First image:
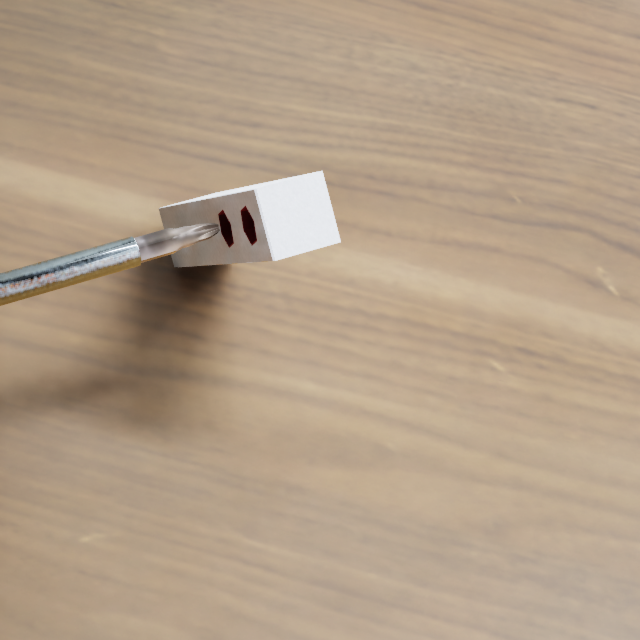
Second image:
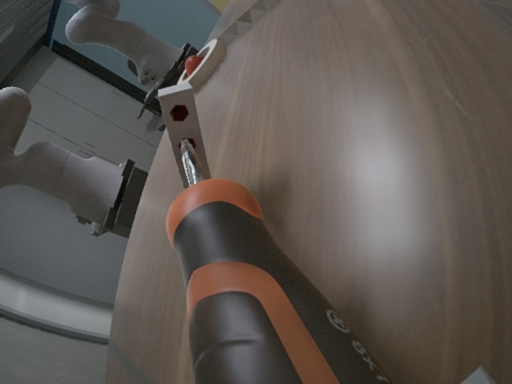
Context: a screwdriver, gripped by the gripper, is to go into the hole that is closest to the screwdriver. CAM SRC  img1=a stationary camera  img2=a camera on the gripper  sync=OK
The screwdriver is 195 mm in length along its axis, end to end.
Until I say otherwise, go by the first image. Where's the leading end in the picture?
(218, 227)
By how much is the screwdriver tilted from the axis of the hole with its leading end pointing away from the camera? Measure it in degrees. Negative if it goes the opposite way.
1
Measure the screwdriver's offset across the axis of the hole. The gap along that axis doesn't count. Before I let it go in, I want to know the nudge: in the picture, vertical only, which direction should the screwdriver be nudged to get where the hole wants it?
Down
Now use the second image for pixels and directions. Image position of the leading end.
(184, 140)
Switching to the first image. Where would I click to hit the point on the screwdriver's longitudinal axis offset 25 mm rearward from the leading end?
(133, 251)
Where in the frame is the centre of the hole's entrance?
(226, 228)
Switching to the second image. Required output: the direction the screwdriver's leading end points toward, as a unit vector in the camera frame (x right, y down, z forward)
[-0.37, -0.53, 0.76]
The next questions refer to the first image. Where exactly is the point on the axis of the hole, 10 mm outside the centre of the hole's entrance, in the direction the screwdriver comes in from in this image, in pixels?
(192, 237)
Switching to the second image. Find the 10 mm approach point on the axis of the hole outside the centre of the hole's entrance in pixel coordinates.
(189, 152)
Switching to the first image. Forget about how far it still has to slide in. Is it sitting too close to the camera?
Yes
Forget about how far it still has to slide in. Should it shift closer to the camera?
No
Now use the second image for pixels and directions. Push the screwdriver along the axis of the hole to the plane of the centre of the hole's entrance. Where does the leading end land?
(183, 138)
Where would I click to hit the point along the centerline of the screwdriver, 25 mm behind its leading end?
(190, 158)
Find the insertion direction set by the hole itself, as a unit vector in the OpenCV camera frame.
[-0.36, -0.55, 0.75]
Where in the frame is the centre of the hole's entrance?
(187, 145)
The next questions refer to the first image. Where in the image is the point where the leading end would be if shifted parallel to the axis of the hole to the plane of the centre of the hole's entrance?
(230, 223)
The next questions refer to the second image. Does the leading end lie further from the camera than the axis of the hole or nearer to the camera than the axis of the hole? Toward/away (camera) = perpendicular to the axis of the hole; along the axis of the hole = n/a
Nearer
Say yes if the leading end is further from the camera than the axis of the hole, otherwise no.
No
